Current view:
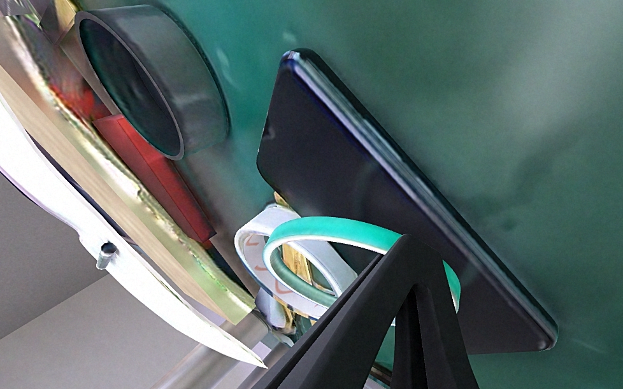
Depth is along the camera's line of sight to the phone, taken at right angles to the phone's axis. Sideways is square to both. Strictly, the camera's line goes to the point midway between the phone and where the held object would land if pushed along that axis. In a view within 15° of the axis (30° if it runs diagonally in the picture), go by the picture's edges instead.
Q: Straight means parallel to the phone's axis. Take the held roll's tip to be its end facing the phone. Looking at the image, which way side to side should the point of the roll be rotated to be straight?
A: Right
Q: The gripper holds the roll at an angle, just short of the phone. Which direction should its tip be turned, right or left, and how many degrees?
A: Right, 21.3 degrees
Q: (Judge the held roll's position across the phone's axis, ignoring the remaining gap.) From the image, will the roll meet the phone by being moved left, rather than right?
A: Yes
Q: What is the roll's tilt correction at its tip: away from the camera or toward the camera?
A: The tip needs 4.7° away from the camera.
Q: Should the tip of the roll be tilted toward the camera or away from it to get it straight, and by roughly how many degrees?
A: Away from the camera, 4.7°
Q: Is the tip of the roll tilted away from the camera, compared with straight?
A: No
